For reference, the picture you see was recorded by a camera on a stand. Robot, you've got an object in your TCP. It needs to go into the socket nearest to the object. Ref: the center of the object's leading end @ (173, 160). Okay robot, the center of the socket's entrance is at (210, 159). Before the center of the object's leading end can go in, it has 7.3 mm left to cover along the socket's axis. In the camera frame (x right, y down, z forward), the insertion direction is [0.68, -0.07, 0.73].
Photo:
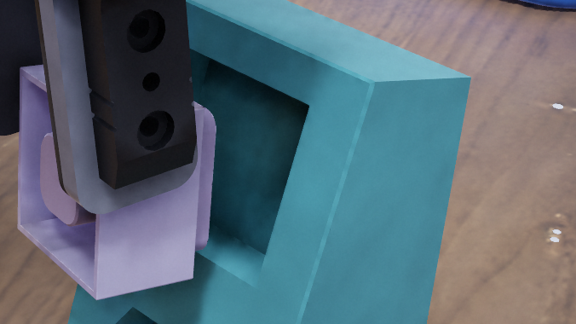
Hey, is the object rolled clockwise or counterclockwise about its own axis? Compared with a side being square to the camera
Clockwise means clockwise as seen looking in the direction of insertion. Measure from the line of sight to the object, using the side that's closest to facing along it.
clockwise
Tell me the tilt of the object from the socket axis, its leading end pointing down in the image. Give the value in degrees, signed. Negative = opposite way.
-3
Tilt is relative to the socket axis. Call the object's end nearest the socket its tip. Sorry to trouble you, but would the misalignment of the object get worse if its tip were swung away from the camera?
No
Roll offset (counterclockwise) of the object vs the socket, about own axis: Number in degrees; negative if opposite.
5
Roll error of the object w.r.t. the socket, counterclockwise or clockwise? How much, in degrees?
counterclockwise, 5 degrees
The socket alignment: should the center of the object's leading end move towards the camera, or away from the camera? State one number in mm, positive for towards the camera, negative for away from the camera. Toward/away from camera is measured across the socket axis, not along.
2.4
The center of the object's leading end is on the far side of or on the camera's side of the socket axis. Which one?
far side
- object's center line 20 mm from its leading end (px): (76, 176)
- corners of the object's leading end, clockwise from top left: (141, 69), (218, 113), (208, 255), (134, 200)
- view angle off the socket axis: 41 degrees
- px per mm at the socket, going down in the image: 5.4
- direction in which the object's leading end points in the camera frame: [0.86, -0.14, 0.49]
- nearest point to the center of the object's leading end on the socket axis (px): (183, 162)
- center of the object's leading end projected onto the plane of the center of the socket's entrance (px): (200, 157)
